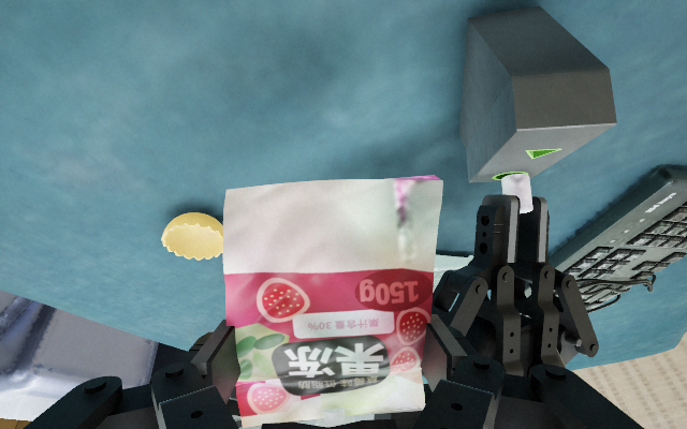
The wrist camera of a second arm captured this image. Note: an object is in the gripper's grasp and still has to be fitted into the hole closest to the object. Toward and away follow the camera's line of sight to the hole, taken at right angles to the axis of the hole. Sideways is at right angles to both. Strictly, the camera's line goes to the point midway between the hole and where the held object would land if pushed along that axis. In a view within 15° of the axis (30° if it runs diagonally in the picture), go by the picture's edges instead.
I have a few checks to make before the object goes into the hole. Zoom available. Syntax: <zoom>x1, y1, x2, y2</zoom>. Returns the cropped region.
<zoom>470, 120, 580, 230</zoom>
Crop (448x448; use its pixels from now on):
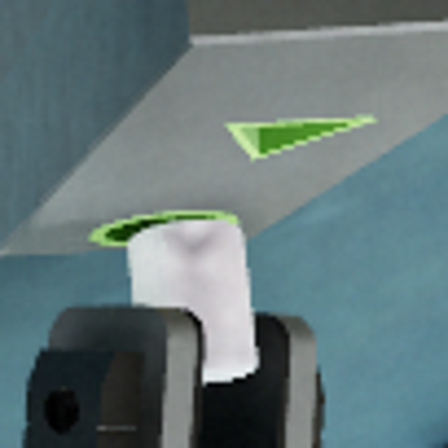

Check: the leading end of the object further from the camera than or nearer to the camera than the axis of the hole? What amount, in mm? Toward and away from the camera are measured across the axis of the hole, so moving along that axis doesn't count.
Can't tell exactly from this view: probably between 8 mm nearer and 5 mm further. A closer look or another angle would help.

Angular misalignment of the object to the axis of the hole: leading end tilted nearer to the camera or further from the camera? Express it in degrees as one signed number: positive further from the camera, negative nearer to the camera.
1.3
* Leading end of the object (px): (183, 231)
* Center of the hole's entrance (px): (162, 229)
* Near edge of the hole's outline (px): (160, 217)
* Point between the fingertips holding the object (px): (178, 364)
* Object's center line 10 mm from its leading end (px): (190, 299)
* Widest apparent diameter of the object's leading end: 115 px
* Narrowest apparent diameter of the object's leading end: 25 px
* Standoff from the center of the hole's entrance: 1 mm
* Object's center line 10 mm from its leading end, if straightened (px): (190, 299)
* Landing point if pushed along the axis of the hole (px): (182, 223)
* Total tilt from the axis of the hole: 1.4°
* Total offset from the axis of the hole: 4 mm
